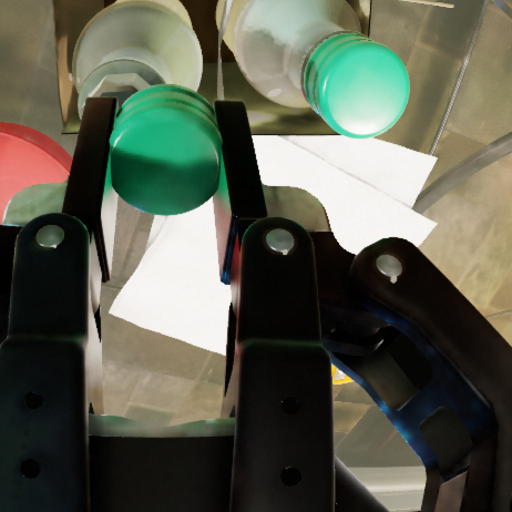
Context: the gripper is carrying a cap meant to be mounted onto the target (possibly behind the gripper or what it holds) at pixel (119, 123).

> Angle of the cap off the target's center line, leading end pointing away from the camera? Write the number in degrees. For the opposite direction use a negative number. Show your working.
If it were straight, the cap would be seen about 20° from end-on
It's seen about 24° from end-on
Its rear end leans 24 - 20 = 4° further from the camera, so its leading end points nearer to the camera
=> -4
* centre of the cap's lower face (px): [166, 135]
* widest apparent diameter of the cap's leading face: 109 px
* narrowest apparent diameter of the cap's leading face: 99 px
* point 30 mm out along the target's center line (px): [105, 173]
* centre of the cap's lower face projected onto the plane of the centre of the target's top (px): [166, 125]
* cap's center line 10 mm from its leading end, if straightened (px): [166, 150]
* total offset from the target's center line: 11.7 mm
